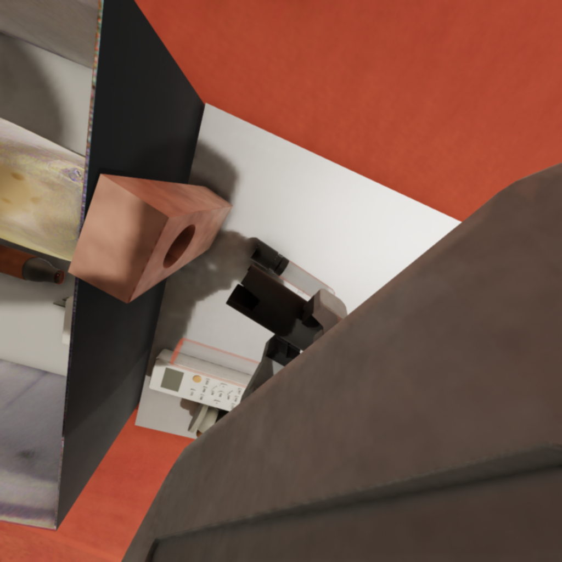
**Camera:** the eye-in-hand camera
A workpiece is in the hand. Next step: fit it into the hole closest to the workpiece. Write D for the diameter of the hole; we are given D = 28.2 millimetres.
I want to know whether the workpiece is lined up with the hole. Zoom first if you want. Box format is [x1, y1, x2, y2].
[110, 110, 390, 390]
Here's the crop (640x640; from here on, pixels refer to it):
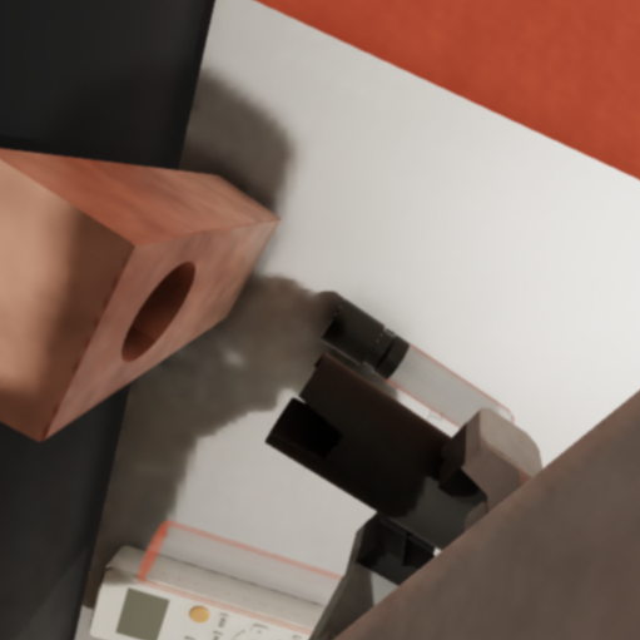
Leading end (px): (295, 396)
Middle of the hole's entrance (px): (160, 312)
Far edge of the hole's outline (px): (173, 319)
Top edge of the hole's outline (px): (193, 263)
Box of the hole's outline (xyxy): [121, 261, 195, 361]
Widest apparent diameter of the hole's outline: 120 px
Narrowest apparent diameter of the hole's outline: 33 px
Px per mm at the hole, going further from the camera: 1.2
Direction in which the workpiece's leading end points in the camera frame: [-0.81, -0.55, -0.19]
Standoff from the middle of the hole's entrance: 37.1 mm
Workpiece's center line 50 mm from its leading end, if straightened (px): (460, 498)
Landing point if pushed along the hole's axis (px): (155, 311)

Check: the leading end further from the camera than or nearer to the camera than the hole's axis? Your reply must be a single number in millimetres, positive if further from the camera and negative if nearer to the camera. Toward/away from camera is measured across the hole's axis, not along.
-4.2

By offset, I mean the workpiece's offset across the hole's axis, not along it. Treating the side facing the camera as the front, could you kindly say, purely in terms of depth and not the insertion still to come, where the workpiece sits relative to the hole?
In front of it

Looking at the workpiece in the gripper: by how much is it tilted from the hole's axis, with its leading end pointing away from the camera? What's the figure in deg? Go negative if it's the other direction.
-1
